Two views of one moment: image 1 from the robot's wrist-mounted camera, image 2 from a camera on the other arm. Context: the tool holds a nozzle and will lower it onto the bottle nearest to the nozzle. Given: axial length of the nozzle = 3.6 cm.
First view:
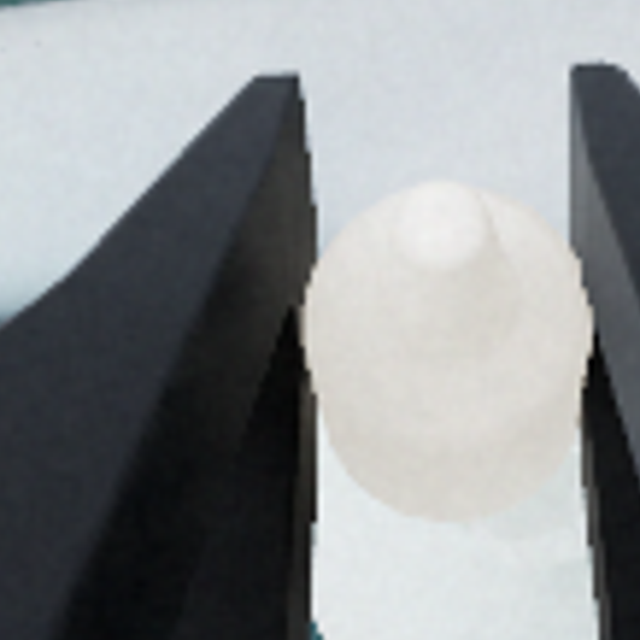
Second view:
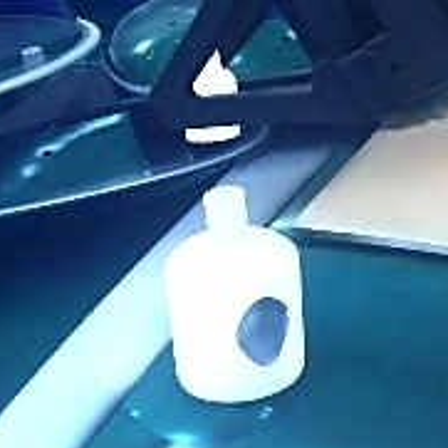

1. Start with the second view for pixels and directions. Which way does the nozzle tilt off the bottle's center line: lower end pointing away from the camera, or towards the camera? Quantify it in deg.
4.7° towards
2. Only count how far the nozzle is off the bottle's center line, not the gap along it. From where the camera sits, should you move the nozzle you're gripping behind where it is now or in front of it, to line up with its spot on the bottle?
Behind
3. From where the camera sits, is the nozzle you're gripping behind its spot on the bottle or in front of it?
In front
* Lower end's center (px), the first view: (451, 393)
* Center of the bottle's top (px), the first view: (518, 458)
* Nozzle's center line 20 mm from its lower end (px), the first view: (437, 307)
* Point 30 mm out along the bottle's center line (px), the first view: (475, 367)
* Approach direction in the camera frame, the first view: [0.08, 0.30, 0.95]
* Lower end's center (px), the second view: (212, 134)
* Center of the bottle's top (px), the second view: (223, 193)
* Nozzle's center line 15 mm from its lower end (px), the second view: (208, 91)
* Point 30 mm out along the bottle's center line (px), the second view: (214, 111)
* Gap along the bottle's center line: 22.4 mm
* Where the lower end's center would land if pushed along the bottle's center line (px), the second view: (220, 195)
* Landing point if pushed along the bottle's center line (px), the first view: (487, 457)
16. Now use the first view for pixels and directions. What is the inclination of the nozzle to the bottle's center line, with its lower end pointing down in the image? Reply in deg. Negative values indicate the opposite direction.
1.2
